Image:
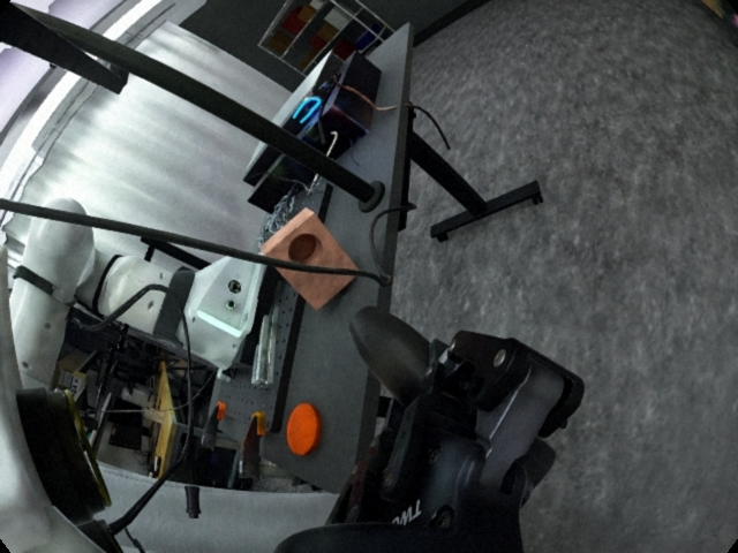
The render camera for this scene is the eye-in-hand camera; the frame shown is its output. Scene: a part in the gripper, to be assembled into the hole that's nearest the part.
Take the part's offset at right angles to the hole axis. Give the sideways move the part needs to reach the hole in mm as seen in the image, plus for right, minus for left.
+2.6 mm
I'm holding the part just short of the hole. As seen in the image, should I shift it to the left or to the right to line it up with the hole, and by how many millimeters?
To the right, 2.6 mm
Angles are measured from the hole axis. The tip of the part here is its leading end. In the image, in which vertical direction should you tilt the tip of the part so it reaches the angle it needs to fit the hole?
Down
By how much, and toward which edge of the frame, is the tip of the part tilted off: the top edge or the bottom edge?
15° toward the top edge
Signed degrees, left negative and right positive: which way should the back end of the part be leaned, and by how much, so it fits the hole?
-13°
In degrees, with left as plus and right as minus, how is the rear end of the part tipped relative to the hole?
-13°
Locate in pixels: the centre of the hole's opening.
x=305, y=251
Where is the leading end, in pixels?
x=362, y=319
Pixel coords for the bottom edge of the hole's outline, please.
x=306, y=268
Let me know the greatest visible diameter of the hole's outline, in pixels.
36
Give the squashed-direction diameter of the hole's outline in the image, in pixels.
33
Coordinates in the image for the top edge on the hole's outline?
x=304, y=233
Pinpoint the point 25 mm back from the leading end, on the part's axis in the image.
x=384, y=342
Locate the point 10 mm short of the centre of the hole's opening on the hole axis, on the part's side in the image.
x=307, y=253
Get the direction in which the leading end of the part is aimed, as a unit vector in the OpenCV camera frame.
[-0.60, -0.53, 0.60]
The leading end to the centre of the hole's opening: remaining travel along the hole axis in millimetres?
Can't tell exactly at this size: probably 149 to 186 mm. A closer look would help.
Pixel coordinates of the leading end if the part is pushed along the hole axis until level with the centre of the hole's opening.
x=303, y=252
